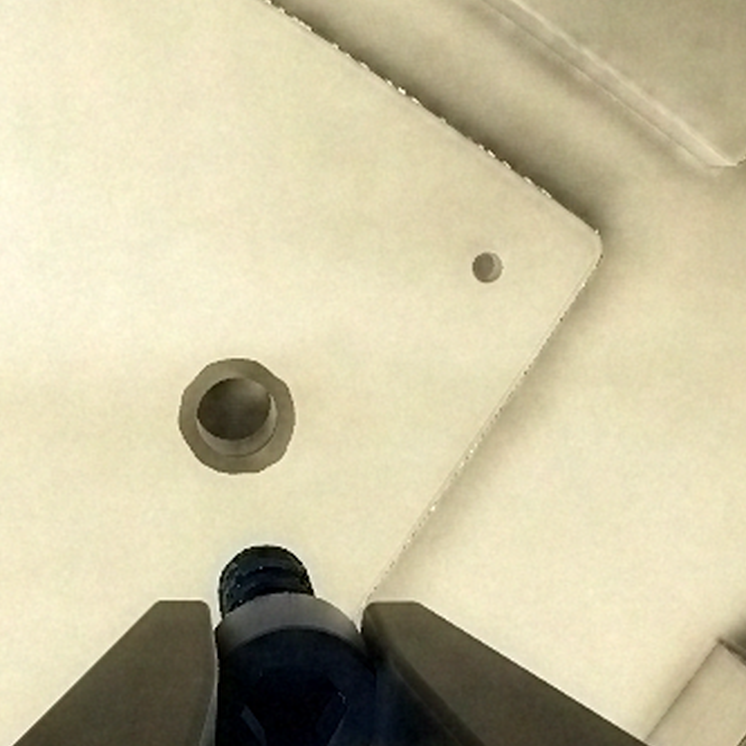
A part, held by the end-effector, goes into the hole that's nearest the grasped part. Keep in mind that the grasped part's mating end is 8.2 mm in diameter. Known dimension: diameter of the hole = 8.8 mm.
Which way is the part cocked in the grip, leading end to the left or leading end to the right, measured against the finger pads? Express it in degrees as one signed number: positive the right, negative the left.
0

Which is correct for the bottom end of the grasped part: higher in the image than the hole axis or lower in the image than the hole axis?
lower

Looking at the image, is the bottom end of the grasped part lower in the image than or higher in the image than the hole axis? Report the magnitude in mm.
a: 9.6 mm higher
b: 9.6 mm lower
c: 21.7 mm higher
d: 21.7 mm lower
b
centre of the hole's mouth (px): [237, 417]
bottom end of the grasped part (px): [263, 586]
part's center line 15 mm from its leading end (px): [278, 646]
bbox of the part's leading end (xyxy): [217, 542, 309, 629]
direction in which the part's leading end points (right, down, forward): [0.05, -0.19, 0.98]
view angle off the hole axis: 10 deg
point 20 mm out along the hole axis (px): [248, 453]

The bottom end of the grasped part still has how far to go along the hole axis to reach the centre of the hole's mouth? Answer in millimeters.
Can't tell exactly when looking along the axis: about 20 to 37 mm. A side view would help.
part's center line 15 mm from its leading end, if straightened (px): [276, 640]
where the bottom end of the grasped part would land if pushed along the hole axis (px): [243, 503]
